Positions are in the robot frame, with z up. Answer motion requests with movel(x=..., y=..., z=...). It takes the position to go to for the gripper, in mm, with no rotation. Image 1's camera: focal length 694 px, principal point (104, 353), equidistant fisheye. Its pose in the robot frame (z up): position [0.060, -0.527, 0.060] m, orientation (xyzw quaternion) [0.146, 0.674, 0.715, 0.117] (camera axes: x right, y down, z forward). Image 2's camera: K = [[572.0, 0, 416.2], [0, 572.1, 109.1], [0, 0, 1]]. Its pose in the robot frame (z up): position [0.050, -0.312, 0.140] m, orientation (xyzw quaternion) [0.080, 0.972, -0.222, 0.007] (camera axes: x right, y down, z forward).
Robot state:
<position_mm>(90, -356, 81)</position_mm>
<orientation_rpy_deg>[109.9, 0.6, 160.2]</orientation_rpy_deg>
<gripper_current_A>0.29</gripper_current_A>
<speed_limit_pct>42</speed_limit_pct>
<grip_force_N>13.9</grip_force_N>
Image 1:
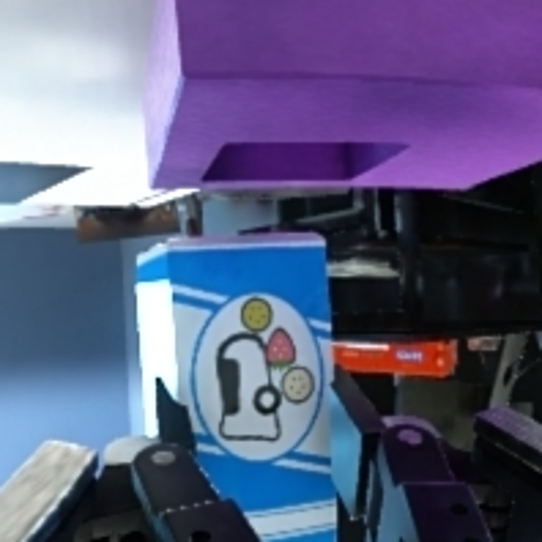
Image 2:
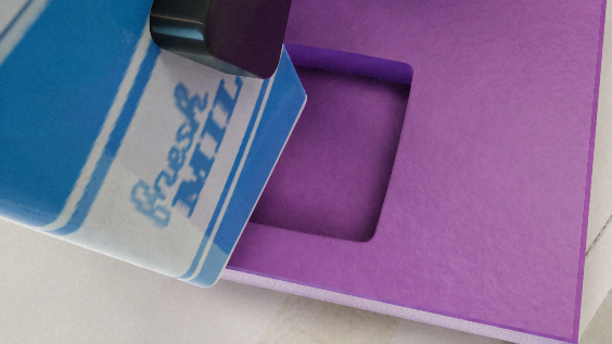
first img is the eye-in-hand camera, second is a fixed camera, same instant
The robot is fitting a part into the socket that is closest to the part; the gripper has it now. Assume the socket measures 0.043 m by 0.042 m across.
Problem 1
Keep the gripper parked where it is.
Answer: movel(x=90, y=-356, z=81)
